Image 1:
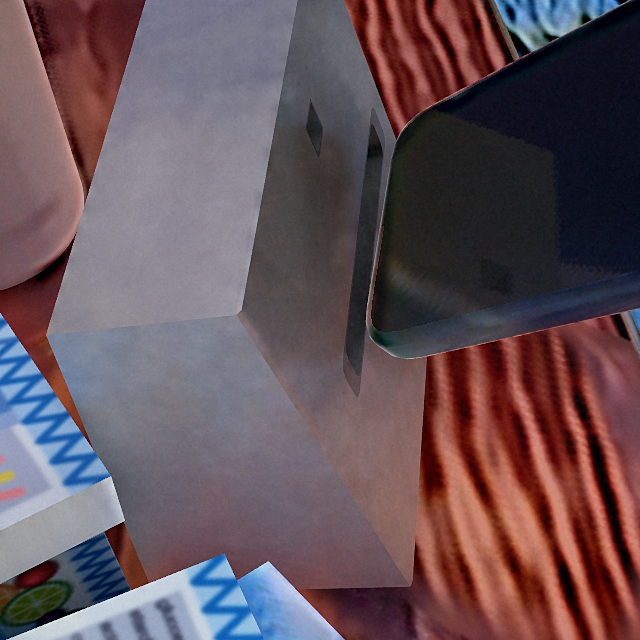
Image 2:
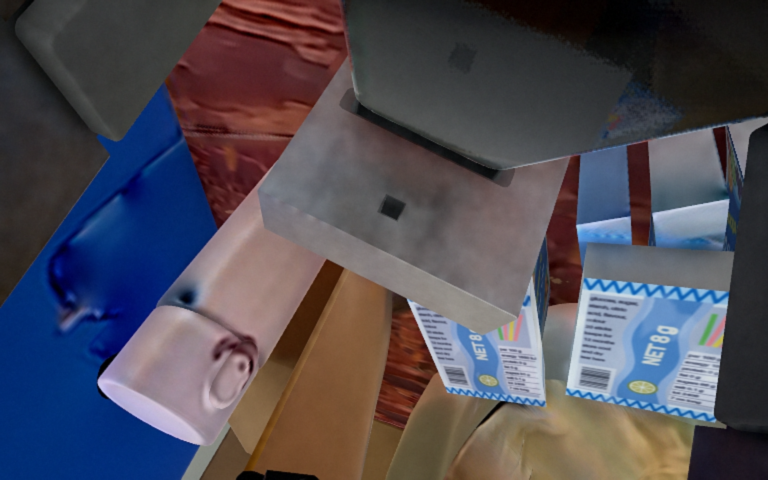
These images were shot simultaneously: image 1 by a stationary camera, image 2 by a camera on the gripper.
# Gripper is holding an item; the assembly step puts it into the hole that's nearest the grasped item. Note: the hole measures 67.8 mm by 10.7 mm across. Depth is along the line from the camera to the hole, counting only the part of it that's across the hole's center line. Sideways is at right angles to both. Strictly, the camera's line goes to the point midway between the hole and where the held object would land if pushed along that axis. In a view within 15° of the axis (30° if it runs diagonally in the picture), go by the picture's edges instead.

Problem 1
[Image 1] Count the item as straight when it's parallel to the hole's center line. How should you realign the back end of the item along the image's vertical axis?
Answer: Tilt it down
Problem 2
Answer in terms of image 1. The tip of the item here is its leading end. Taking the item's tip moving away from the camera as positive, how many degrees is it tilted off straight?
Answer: 22°
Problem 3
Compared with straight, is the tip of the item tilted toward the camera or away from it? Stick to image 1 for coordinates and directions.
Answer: The tip is tilted 22° away from the camera.
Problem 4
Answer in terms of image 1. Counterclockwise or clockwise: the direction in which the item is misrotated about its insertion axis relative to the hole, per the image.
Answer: counterclockwise
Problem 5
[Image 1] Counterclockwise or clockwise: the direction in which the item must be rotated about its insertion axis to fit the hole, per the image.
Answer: clockwise
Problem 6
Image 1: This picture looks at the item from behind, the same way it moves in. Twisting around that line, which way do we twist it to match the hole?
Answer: Clockwise.
